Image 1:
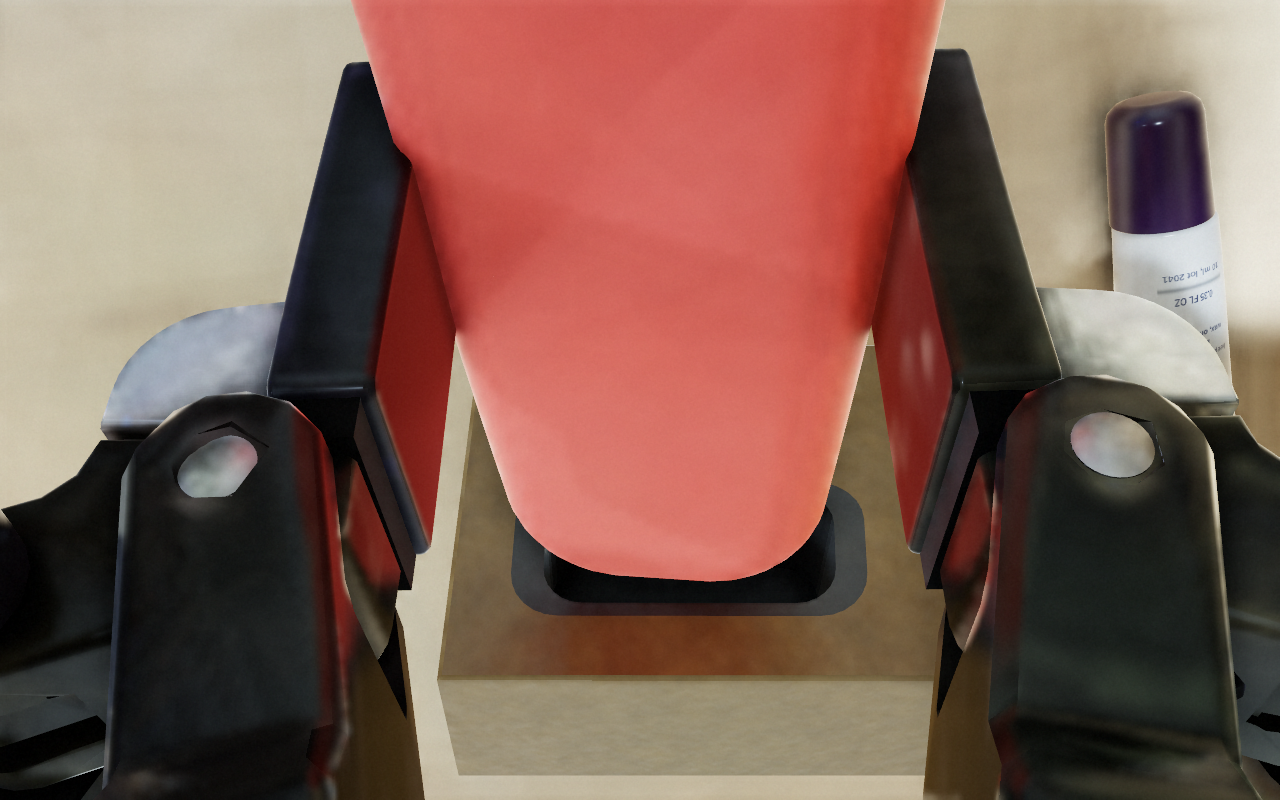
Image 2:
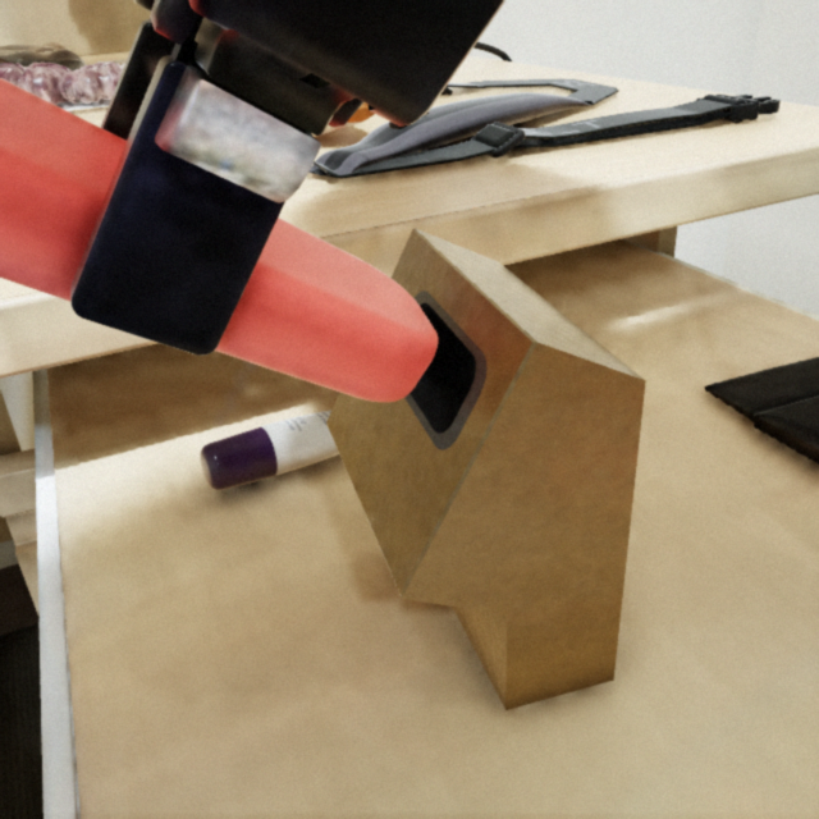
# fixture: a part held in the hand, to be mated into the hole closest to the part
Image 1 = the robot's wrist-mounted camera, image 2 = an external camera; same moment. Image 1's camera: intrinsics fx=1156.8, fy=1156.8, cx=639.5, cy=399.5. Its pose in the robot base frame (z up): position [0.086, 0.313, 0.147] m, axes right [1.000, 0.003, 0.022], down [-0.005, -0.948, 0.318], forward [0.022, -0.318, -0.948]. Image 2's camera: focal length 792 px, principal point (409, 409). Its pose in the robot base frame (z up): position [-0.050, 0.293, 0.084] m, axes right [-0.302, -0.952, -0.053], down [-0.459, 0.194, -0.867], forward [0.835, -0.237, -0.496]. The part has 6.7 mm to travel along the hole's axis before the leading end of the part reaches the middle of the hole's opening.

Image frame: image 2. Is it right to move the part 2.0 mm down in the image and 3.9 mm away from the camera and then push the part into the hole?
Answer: No. Swing the part's back end 4 degrees down in the image and 5 degrees away from the camera, pivoting on its leading end. Twist it 6 degrees counterclockwise, as seen from its back end. Then make that move, and guide it straight in.
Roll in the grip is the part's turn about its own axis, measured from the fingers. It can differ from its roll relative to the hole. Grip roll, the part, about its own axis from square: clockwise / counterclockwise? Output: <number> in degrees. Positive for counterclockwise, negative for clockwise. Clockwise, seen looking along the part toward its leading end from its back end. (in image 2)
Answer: -5
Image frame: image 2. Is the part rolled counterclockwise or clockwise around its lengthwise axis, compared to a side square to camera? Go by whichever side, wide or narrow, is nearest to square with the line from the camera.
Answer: clockwise
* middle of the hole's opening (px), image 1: (691, 545)
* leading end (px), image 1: (669, 533)
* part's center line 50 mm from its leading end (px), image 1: (658, 253)
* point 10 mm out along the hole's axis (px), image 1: (695, 498)
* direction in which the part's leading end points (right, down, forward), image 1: [0.04, 0.61, 0.79]
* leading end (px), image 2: (413, 347)
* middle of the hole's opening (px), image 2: (430, 363)
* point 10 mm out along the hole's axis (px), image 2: (389, 350)
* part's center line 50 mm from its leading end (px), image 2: (185, 250)
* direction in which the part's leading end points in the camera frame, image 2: [0.80, 0.30, 0.52]
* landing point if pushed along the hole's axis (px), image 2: (441, 356)
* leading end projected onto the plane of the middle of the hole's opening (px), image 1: (668, 564)
